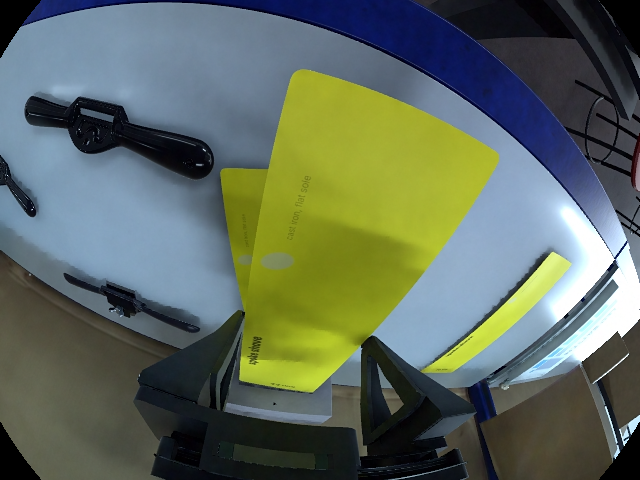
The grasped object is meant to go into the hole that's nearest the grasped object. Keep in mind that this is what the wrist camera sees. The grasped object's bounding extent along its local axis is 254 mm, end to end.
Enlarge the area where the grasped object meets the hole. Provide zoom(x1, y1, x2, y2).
zoom(150, 50, 520, 420)
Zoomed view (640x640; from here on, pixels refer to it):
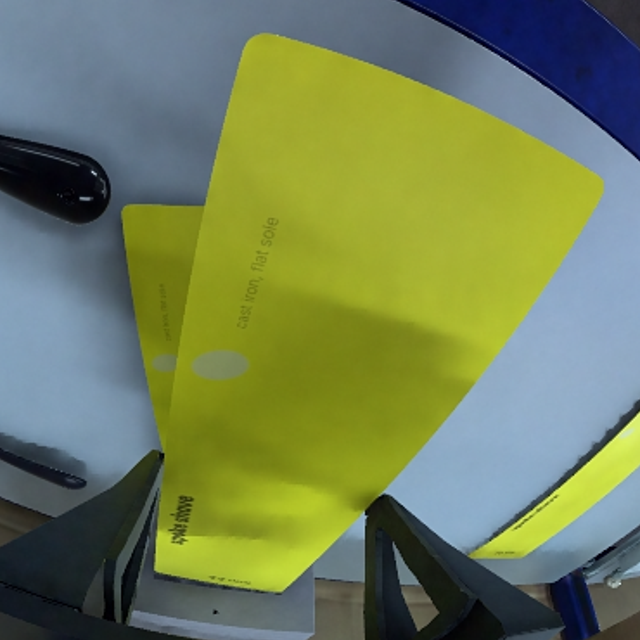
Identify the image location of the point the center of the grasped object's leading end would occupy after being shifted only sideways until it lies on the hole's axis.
(218, 584)
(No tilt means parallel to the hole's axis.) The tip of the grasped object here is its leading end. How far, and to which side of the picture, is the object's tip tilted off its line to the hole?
3.1° to the left
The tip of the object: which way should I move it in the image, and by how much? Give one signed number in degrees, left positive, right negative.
-3.1°
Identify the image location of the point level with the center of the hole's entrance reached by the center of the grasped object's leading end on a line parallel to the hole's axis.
(217, 585)
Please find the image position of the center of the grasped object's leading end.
(218, 583)
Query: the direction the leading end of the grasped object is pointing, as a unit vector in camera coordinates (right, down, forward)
[-0.29, 0.73, 0.62]
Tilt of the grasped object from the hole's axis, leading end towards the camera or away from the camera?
Away
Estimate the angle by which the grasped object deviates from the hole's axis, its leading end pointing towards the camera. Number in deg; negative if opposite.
-2.3
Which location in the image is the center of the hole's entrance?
(217, 586)
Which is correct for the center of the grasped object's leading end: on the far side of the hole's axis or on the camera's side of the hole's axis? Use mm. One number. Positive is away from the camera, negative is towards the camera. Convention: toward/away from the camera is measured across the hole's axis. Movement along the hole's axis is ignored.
0.5
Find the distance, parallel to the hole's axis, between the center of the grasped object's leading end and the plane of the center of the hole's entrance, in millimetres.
Unclear from this far: roughly 0 to 17 mm. A closer look would settle it.
